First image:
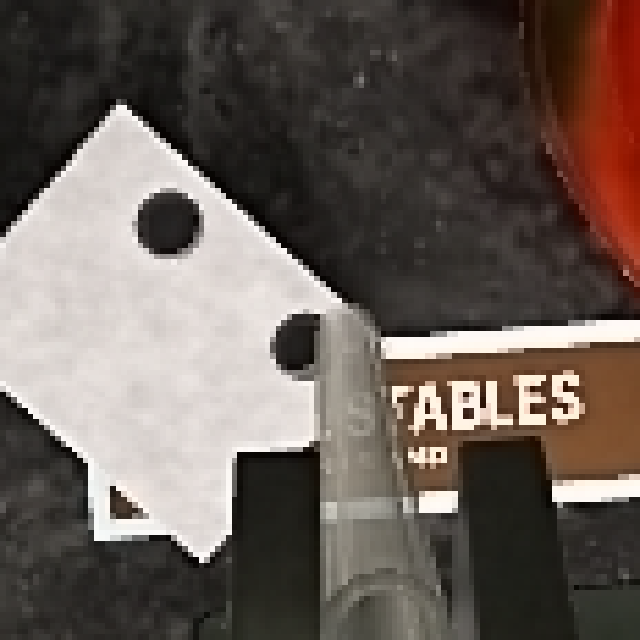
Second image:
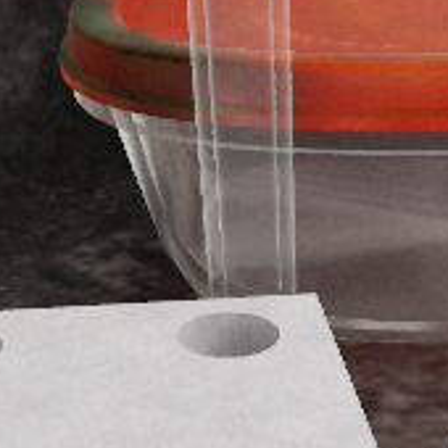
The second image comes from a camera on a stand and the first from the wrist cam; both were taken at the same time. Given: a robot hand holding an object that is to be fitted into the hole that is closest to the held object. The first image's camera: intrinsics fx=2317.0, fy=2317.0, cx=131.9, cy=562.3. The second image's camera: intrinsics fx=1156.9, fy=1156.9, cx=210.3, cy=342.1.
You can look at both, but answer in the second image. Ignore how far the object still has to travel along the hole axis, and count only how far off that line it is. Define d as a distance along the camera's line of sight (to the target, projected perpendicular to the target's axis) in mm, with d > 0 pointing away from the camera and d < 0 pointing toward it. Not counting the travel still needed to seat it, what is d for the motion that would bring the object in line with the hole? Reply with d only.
-6

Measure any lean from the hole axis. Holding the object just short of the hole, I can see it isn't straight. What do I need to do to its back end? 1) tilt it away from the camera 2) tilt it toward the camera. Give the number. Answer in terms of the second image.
1

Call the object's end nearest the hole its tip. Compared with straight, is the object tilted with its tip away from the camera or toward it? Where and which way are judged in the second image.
It's tilted with its tip away from the camera.

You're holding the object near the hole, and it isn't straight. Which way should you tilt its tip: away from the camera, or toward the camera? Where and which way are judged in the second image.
toward

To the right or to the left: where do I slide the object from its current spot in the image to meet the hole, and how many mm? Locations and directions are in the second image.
To the left, 3 mm

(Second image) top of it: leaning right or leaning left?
left

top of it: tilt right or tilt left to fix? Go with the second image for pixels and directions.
right
